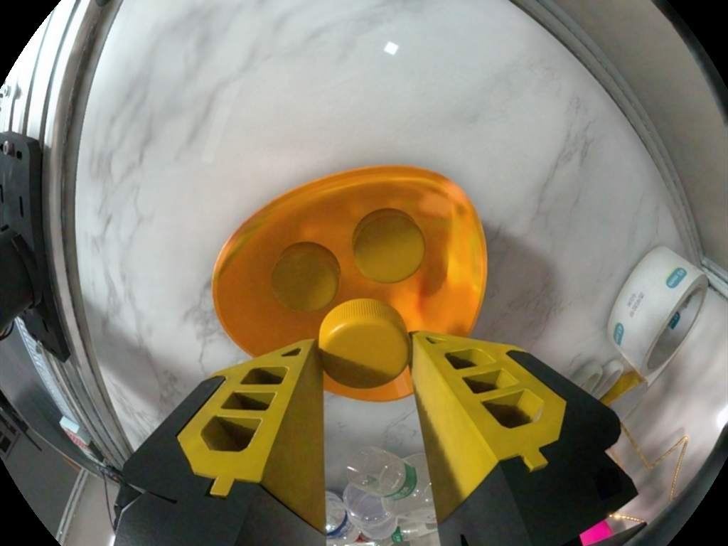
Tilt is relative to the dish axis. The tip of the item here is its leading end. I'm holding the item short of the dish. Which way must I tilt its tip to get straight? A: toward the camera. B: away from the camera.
A
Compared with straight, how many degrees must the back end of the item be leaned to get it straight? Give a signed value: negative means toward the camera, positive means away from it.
+6°
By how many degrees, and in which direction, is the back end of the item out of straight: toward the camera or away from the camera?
6°, toward the camera
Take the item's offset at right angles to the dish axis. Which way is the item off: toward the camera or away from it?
Away from the camera, 1 mm.
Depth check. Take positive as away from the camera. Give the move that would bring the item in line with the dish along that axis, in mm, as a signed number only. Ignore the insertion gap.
-1
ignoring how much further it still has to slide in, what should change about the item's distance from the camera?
make it closer
